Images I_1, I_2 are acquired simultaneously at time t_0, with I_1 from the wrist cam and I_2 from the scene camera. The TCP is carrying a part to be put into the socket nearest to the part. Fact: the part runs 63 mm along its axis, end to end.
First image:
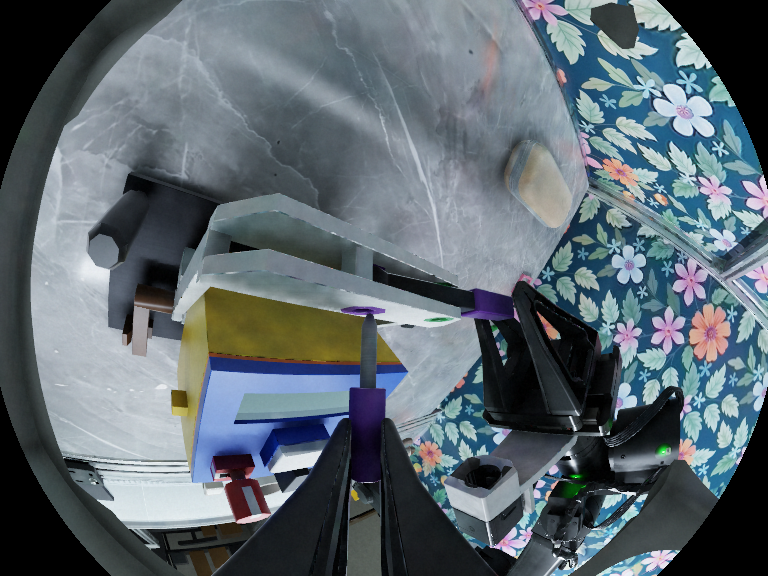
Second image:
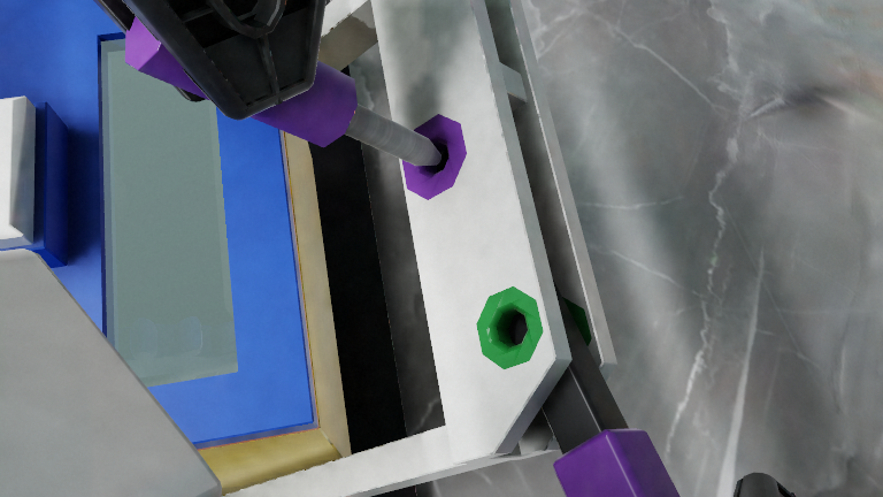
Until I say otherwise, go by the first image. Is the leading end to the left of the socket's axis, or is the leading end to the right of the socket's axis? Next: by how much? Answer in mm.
right, 2.6 mm
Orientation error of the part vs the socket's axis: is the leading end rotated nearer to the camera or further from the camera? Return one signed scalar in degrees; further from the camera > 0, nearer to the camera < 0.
3
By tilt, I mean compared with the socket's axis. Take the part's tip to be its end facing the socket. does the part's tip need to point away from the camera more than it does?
no
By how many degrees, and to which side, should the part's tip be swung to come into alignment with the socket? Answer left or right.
2 degrees, left
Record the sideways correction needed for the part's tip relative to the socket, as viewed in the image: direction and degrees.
Left, 2°
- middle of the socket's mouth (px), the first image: (363, 310)
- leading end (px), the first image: (369, 313)
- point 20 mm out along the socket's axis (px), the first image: (362, 363)
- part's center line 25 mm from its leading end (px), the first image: (368, 379)
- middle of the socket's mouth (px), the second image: (433, 156)
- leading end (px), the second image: (437, 159)
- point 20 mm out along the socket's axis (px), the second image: (361, 130)
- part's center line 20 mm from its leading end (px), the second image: (366, 126)
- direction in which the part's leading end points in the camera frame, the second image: [0.65, 0.22, 0.72]
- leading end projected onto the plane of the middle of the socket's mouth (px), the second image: (441, 160)
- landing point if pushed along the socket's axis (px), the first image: (369, 311)
